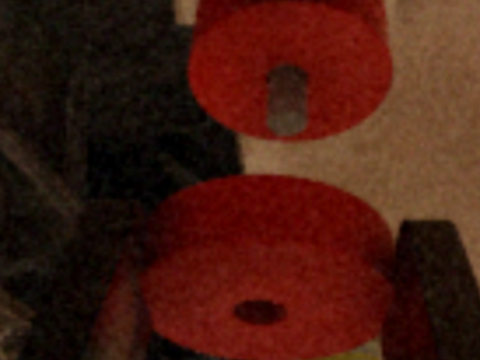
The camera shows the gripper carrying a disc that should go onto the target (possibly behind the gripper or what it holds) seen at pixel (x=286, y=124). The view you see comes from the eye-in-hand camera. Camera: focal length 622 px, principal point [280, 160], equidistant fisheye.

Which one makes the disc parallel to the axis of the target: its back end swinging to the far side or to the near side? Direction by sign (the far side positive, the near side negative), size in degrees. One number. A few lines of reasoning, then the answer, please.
Leading end at [267, 251]
10 mm back along its center line: [265, 312]
If it were straight, that would be at [265, 315]
The difference has a component of 2.1 px to the near side
At about 2.67 px/mm, that's 2.1 / 2.67 = 0.8 mm
Its back end leans asin(0.8 / 10) = 5° that way, so its leading end points to the far side
=> 5
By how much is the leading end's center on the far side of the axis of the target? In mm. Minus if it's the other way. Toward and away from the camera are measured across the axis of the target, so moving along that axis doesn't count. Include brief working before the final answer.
Leading end at [267, 251], target at [286, 124]
Gap along the axis ≈ 23.9 mm
Pushed straight on, it lands at [270, 124]
Its miss has a component of 0.1 px to the near side
Scale that way ≈ 3.77 px/mm
Offset = 0.1 / 3.77 = 0.0 mm
=> 0.0
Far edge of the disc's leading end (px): [267, 308]
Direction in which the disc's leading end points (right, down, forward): [0.02, -0.76, 0.65]
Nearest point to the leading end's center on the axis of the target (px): [286, 252]
